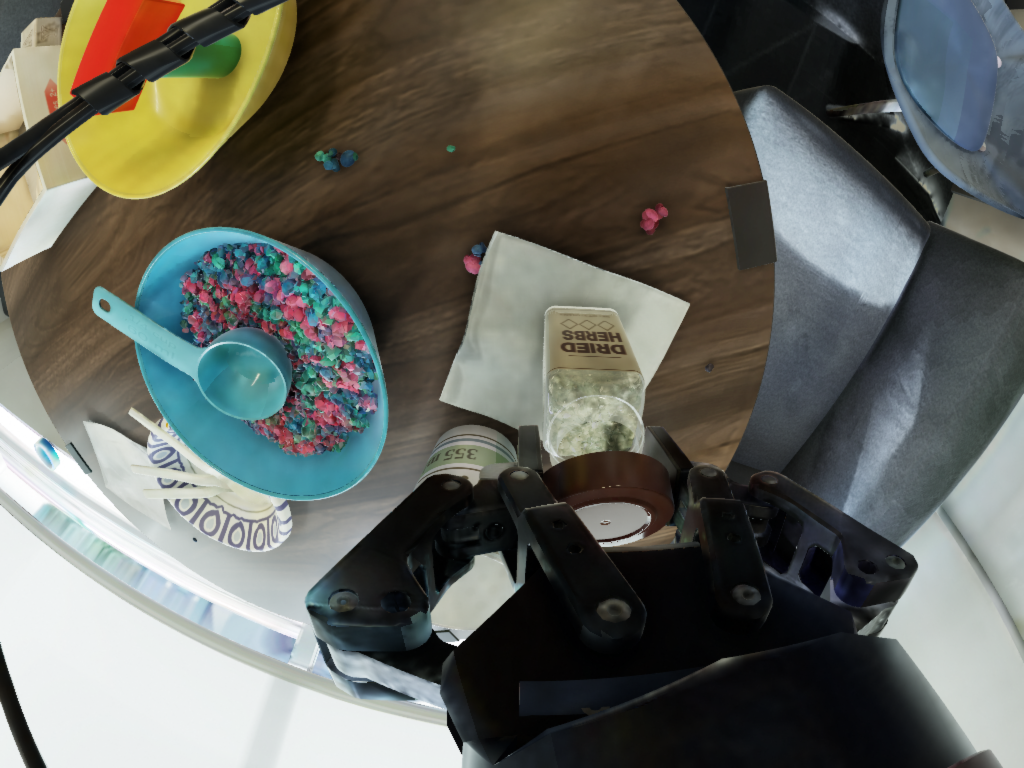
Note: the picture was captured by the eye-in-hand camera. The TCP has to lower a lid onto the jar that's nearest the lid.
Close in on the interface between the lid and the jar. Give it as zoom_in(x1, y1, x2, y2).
zoom_in(440, 310, 730, 600)
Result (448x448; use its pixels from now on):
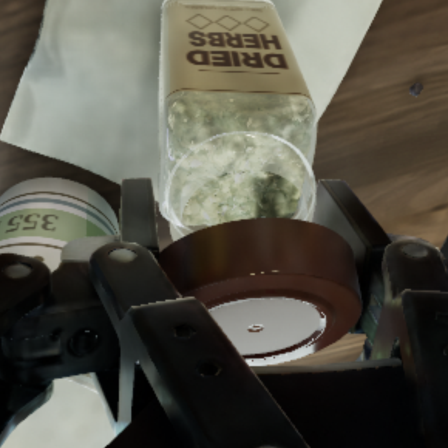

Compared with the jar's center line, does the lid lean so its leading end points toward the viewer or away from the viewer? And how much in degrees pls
toward, 15°

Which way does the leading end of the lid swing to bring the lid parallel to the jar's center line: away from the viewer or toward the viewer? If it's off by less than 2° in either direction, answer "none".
away

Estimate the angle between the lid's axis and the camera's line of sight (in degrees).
60°

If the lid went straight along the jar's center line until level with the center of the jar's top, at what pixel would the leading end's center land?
(239, 200)

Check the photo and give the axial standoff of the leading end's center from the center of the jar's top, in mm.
26.4 mm

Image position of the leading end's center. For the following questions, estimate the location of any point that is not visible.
(250, 276)

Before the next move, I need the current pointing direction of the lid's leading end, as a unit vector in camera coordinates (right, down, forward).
[0.02, -0.72, 0.69]

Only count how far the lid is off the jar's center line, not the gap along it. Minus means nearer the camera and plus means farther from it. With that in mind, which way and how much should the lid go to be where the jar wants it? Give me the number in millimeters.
+6.9 mm

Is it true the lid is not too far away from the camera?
Yes

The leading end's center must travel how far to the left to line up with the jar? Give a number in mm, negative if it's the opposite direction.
-0.5

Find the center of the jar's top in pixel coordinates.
(245, 221)

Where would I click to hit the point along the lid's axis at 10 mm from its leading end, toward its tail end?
(254, 317)

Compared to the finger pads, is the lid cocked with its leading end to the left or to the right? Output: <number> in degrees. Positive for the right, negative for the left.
1

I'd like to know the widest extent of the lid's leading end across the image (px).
209 px

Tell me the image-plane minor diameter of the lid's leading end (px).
103 px
